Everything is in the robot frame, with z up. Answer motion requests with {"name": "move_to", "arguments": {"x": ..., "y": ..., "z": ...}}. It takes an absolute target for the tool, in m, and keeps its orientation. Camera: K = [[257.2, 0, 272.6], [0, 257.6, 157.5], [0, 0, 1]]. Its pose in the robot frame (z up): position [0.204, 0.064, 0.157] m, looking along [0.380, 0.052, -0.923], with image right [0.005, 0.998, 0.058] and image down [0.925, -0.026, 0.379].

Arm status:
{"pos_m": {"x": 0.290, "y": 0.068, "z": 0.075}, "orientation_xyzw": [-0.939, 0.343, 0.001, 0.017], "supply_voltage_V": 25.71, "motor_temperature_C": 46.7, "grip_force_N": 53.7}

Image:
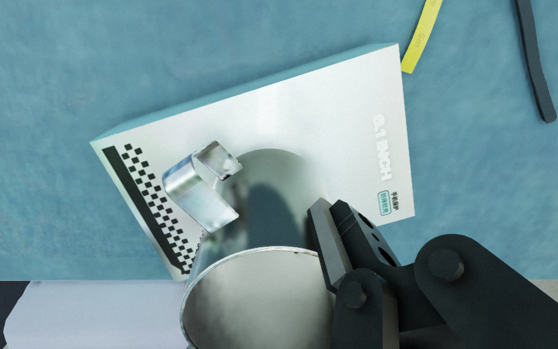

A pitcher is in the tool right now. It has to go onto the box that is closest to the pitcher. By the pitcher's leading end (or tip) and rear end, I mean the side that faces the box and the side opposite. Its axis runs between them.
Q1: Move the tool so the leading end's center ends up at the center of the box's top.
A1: {"name": "move_to", "arguments": {"x": 0.283, "y": 0.068, "z": 0.065}}
